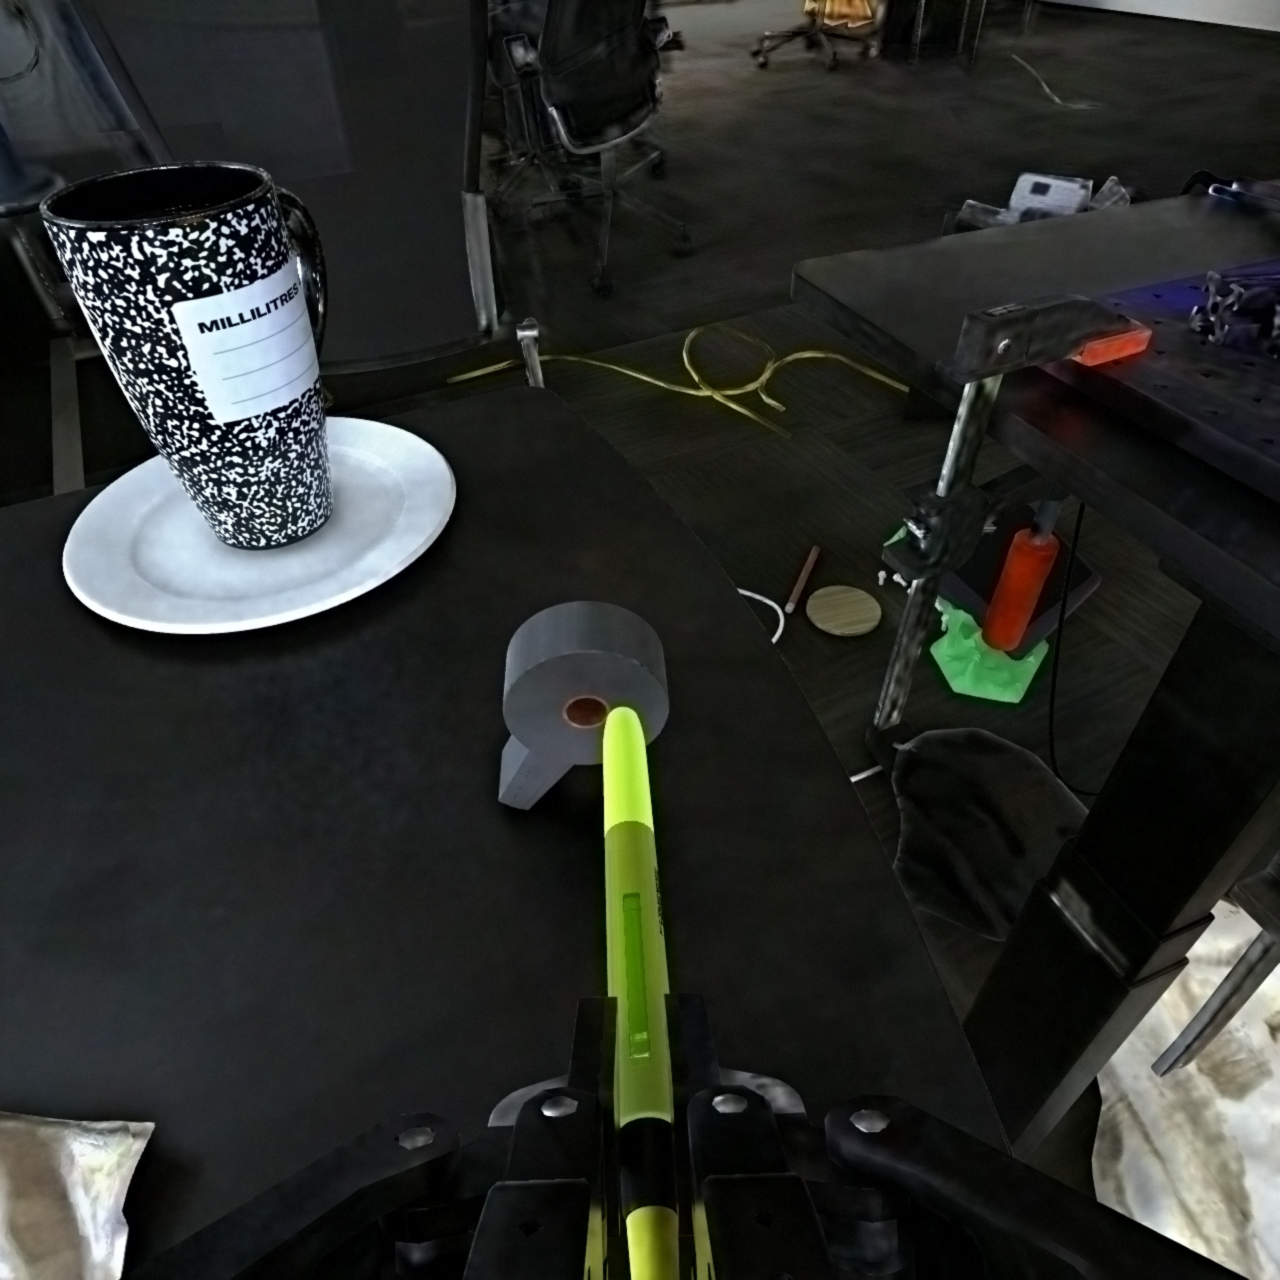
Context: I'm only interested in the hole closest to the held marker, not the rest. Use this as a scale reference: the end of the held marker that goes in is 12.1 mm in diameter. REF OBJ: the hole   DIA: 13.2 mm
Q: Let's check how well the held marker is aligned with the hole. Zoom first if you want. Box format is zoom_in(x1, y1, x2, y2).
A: zoom_in(470, 520, 770, 820)
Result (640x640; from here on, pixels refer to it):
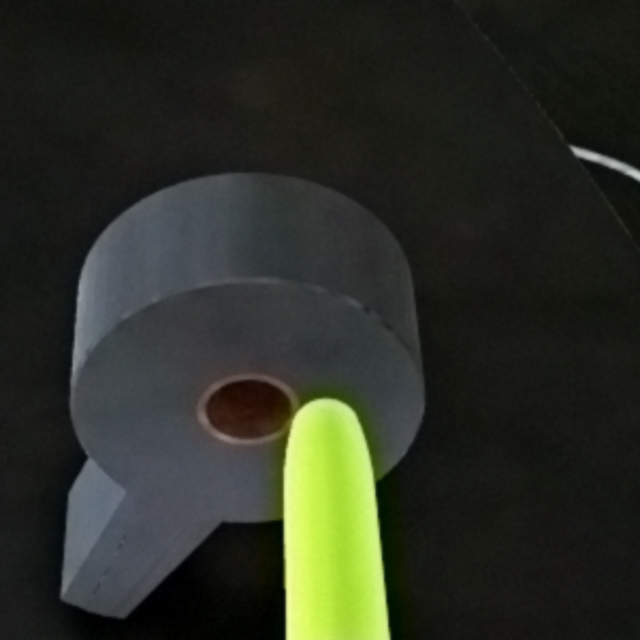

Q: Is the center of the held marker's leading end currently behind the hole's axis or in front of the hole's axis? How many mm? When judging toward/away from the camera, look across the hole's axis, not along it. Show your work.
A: Leading end at (325, 421), hole at (248, 409)
Gap along the axis ≈ 17.8 mm
Pushed straight in, it lands at (319, 332)
Its miss has a component of 74.9 px toward the viewer
Scale that way ≈ 4.68 px/mm
Offset = 74.9 / 4.68 = 16.0 mm
So: 16.0 mm in front

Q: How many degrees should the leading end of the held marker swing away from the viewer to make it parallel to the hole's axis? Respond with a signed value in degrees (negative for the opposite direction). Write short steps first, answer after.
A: If it were straight, the held marker would be seen about 47° from end-on
It's seen about 36° from end-on
Its tail end leans 47 - 36 = 11° toward the viewer, so its leading end points away from the viewer
So: -11

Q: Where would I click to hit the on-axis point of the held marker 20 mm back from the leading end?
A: (330, 511)

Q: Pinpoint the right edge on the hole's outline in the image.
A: (292, 408)

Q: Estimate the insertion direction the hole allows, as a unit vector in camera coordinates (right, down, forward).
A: [-0.06, -0.67, 0.74]

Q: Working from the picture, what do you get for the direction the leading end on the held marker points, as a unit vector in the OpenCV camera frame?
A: [-0.05, -0.52, 0.85]

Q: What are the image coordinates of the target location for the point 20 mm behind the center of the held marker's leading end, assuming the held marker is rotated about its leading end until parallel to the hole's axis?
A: (332, 532)
